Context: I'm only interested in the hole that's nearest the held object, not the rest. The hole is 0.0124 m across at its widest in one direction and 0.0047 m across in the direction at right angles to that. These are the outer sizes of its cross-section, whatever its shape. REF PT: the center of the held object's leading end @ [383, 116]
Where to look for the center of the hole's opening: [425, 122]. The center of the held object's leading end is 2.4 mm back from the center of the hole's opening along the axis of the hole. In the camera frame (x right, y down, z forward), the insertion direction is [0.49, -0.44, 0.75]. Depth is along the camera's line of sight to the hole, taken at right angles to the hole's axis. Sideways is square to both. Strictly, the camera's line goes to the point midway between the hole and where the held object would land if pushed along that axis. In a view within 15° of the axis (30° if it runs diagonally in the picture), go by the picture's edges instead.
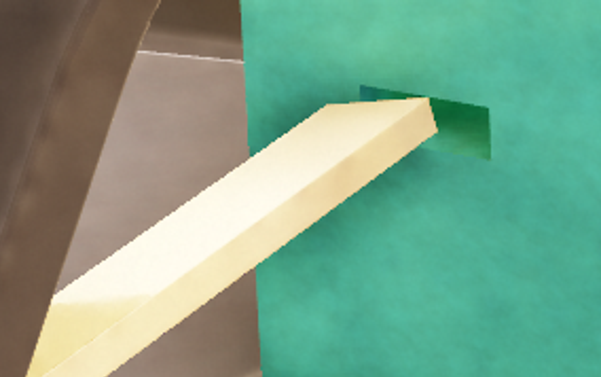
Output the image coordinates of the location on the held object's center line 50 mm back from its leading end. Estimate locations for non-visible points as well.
[46, 356]
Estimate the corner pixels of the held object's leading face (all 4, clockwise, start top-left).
[327, 104], [432, 94], [441, 128], [336, 138]
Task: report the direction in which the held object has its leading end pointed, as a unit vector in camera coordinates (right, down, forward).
[0.50, -0.45, 0.74]
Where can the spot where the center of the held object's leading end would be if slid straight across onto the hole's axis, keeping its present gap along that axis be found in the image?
[410, 132]
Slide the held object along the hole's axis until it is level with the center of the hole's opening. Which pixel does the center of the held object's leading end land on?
[398, 106]
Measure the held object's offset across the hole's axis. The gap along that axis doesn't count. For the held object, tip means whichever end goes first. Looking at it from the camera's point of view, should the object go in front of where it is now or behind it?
front
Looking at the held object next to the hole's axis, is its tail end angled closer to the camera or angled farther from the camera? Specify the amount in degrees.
Farther, 1°
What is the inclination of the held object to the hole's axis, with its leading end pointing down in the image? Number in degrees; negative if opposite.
0
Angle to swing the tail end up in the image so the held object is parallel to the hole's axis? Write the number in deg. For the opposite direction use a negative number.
0
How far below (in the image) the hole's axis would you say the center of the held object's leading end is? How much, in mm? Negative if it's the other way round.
-2
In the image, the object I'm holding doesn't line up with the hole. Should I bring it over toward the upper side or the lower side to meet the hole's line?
lower
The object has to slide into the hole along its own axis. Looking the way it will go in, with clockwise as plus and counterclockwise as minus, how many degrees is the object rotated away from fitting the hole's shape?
-14°
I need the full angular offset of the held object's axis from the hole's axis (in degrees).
1°
